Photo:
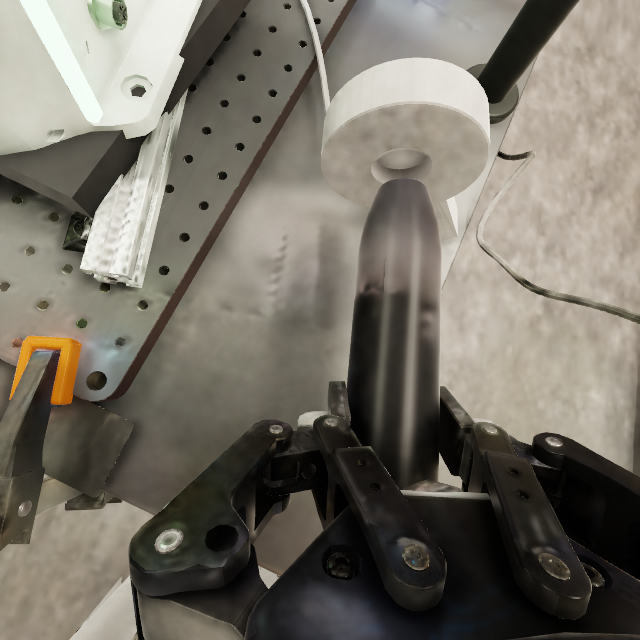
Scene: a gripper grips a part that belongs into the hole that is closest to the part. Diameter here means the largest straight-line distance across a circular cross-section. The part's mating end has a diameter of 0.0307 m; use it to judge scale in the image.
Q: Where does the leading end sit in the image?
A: (401, 191)
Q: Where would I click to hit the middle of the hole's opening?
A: (401, 168)
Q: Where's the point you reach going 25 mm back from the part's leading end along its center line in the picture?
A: (399, 236)
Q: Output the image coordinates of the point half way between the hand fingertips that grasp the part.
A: (383, 402)
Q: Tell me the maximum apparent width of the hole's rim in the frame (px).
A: 61
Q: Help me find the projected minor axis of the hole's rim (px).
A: 38
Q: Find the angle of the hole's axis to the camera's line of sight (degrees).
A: 54
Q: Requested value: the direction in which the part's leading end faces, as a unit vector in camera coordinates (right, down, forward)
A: [0.10, -0.96, 0.25]
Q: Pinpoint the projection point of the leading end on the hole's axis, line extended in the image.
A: (400, 197)
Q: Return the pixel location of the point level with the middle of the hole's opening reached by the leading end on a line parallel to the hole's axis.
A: (402, 162)
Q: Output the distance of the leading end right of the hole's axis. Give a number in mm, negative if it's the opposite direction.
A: 1
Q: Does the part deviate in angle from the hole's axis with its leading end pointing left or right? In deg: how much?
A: 1° right
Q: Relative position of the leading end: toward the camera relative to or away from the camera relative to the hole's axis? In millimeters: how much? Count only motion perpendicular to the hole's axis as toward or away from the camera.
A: 5 mm toward
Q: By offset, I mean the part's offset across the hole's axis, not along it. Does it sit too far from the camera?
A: No.
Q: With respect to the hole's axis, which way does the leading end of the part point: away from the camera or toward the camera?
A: Away
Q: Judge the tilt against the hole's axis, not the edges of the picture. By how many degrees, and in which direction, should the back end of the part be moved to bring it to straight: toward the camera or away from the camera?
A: 2°, away from the camera
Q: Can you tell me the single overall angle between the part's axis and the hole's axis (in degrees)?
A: 2
